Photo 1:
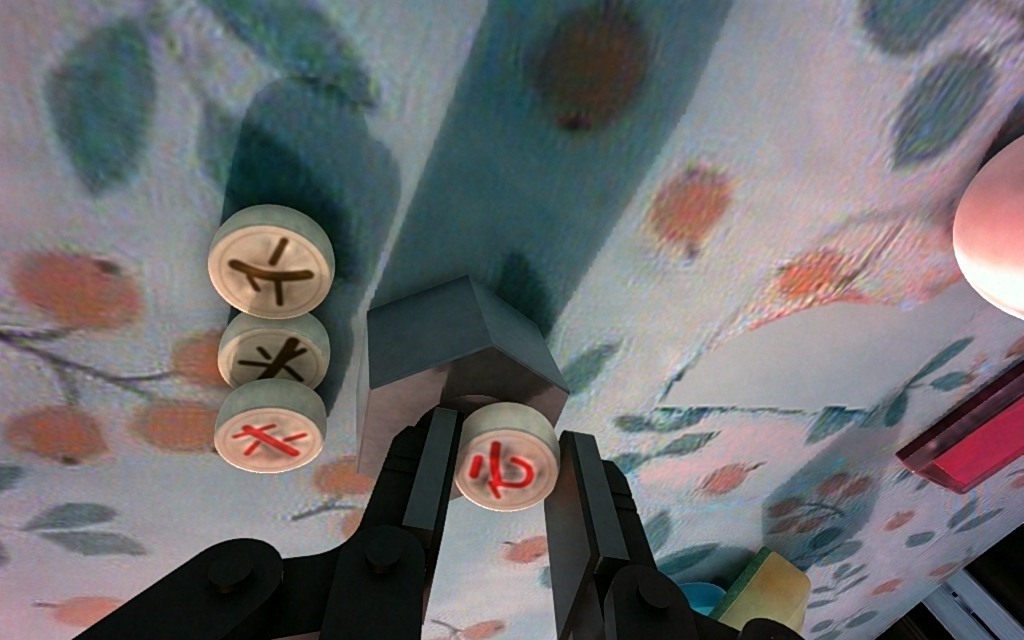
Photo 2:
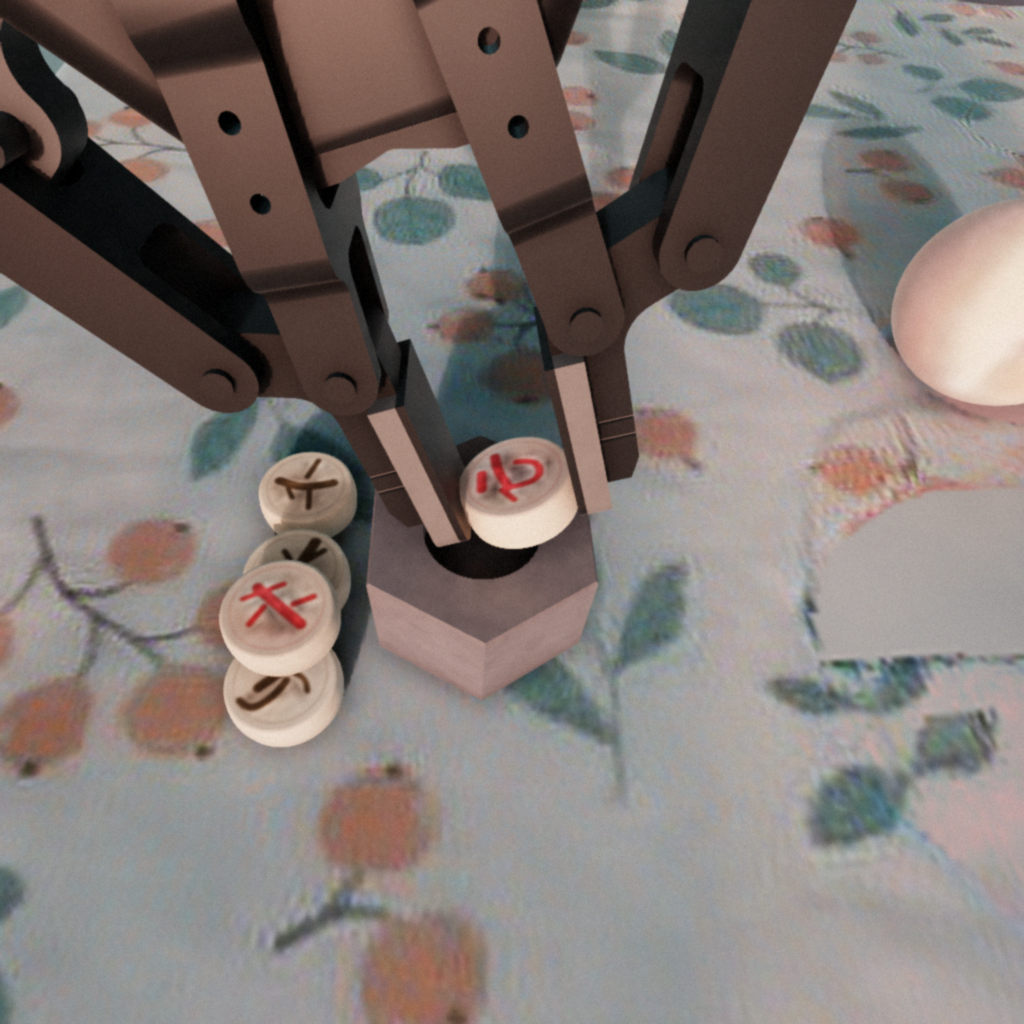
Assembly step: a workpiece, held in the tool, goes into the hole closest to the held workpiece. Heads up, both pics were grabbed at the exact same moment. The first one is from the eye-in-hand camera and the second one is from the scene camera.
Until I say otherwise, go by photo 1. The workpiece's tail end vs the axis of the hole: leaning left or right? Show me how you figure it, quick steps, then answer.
Leading end at (506, 443)
10 mm back along its center line: (506, 471)
If it were straight, that would be at (517, 477)
The difference has a component of 9.3 px left
At about 4.44 px/mm, that's 9.3 / 4.44 = 2.1 mm
Its tail end leans asin(2.1 / 10) = 12° that way, so its leading end points right
Answer: left

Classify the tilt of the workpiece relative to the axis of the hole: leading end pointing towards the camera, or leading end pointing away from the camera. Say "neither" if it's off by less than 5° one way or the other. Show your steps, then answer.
If it were straight, the workpiece would be seen about 52° from end-on
It's seen about 38° from end-on
Its tail end leans 52 - 38 = 14° towards the camera, so its leading end points away from the camera
Answer: away

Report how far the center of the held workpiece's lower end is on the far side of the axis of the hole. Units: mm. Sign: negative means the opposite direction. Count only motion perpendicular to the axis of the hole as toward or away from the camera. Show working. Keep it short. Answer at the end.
Photo 1: leading end at (506, 443), hole at (465, 433)
Photo 2: leading end at (524, 507), hole at (482, 527)
Let g be the gap along the axis, d the offset away from photo 1's camera, and s the offset to the right in photo 1
s ≈ 9.1 mm
In photo 1 it looks 4.7 mm out along the axis: 0.76 g + 0.65 d - 0.03 s = 4.7
In photo 2 it looks 4.9 mm out along the axis: 0.57 g - 0.73 d + 0.38 s = 4.9
Solving: g = 4.9 mm, d = 1.9 mm
Answer: 1.9

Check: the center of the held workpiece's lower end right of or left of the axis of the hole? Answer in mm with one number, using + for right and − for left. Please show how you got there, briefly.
Leading end at (506, 443), hole at (465, 433)
Gap along the axis ≈ 5.0 mm
Pushed straight in, it lands at (501, 428)
Its miss has a component of 36.9 px right
Scale that way ≈ 4.04 px/mm
Offset = 36.9 / 4.04 = 9.1 mm
Answer: 9.1
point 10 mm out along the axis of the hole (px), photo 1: (472, 466)
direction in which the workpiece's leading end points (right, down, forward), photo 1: [0.00, -0.40, 0.92]
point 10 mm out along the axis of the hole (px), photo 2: (483, 500)
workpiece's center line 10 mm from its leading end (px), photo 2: (513, 474)
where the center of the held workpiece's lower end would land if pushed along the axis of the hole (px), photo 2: (522, 520)

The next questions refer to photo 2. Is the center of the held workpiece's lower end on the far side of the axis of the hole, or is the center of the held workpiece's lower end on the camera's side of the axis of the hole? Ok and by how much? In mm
far side, 3.0 mm

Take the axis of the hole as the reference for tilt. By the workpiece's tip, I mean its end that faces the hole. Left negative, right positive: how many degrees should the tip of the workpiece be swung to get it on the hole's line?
-18°

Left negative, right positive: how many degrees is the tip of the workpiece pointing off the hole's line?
18°

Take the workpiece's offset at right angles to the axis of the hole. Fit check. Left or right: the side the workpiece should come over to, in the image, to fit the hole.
Left
